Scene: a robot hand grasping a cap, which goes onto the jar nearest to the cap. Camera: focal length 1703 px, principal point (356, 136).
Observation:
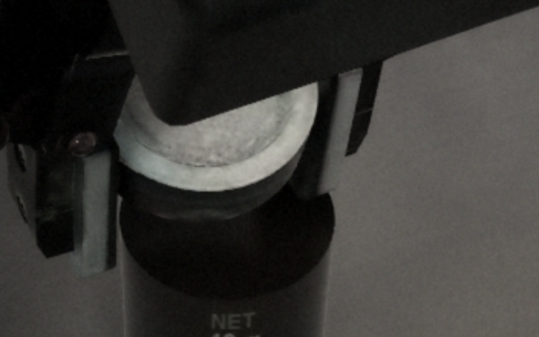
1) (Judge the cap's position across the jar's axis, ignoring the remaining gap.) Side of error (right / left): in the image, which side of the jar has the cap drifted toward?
Left

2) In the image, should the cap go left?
No

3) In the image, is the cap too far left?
Yes

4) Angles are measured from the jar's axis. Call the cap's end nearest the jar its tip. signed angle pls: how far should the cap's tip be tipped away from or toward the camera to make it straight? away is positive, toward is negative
-15°

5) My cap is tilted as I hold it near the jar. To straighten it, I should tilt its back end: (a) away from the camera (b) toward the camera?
a

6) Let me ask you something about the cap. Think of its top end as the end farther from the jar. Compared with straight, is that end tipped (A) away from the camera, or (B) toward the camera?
B

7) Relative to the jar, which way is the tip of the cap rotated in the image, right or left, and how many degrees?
Left, 8 degrees

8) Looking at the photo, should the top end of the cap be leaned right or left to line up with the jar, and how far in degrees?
Left, 8°

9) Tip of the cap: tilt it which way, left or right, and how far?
8° to the right
